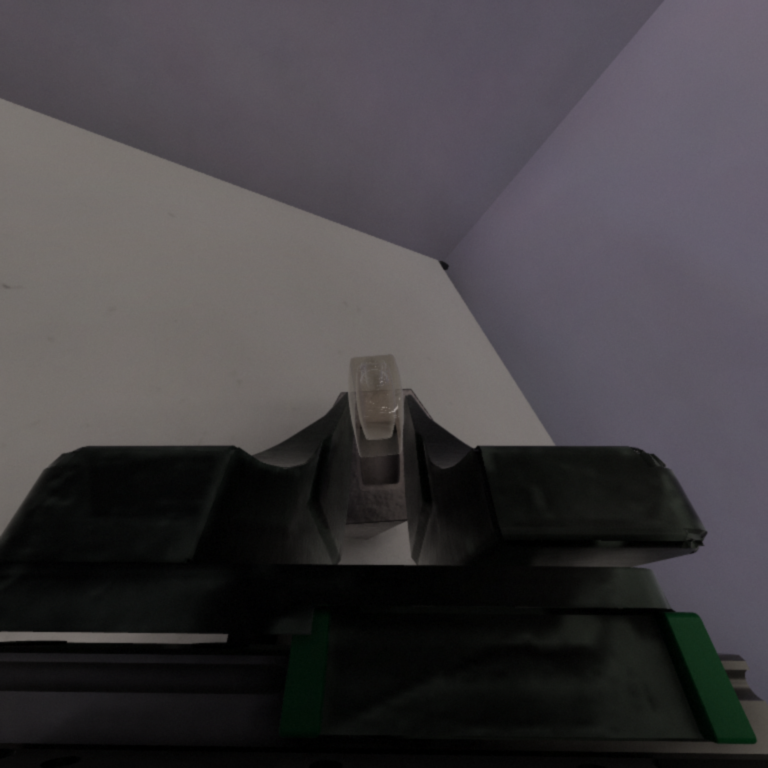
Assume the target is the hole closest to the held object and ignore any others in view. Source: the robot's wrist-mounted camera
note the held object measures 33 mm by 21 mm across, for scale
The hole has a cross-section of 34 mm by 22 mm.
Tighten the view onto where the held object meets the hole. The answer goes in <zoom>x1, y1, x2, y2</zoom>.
<zoom>290, 320, 460, 490</zoom>
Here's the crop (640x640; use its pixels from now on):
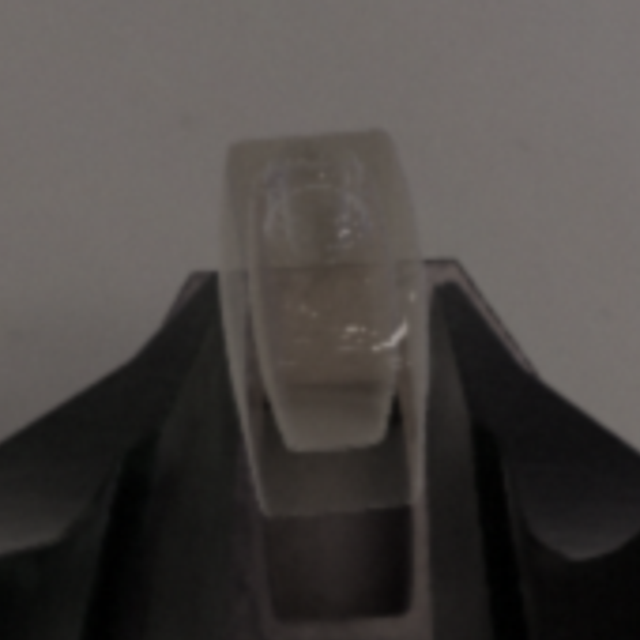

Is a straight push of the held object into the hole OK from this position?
Not yet. Tilt the held object's back end 15° toward the bottom of the picture, pivoting on its leading end. Roll it 2° clockwise, as seen from its back end. Move the held object 0.8 mm to the right and 10.5 mm toward the bottom of the picture. Then guide it straight in.

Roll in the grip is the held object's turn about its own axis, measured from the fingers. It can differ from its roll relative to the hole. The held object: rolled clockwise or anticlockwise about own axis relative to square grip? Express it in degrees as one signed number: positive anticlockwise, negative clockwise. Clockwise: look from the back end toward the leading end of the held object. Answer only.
6

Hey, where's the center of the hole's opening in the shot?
(336, 498)

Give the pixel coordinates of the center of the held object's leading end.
(329, 390)

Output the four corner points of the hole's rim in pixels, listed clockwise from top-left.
(257, 387), (402, 379), (420, 614), (265, 624)

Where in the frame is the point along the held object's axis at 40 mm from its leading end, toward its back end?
(316, 210)

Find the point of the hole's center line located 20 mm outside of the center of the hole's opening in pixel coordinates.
(336, 482)

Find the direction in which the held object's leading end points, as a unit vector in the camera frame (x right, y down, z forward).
[0.02, 0.54, 0.84]

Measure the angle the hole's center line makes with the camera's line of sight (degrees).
6°

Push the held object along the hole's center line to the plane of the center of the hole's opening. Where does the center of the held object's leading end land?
(331, 426)

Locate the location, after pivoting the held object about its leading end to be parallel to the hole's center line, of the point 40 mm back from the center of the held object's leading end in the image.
(327, 311)
